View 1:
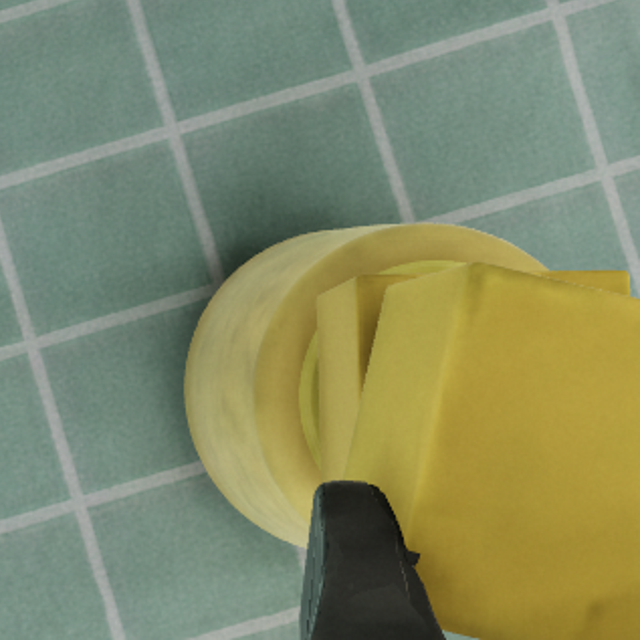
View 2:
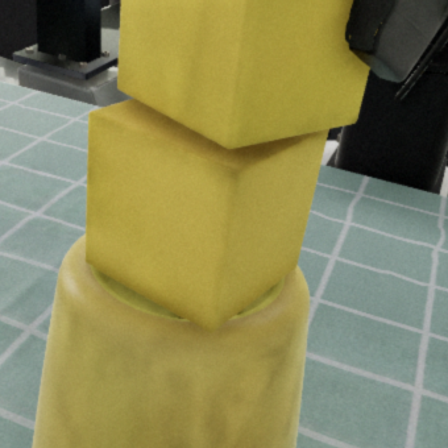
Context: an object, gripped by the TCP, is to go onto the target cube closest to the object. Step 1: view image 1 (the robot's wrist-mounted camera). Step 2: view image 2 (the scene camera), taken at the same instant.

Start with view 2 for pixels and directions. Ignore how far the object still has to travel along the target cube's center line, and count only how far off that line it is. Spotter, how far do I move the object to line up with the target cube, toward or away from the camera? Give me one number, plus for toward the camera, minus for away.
+3.7 mm
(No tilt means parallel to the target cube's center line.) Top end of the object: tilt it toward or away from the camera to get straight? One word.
toward
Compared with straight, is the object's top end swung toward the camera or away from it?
The top end is swung away from the camera.
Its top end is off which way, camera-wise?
Away from the camera.
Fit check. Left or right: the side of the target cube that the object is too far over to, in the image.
Right
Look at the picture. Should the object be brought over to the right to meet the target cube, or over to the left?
left
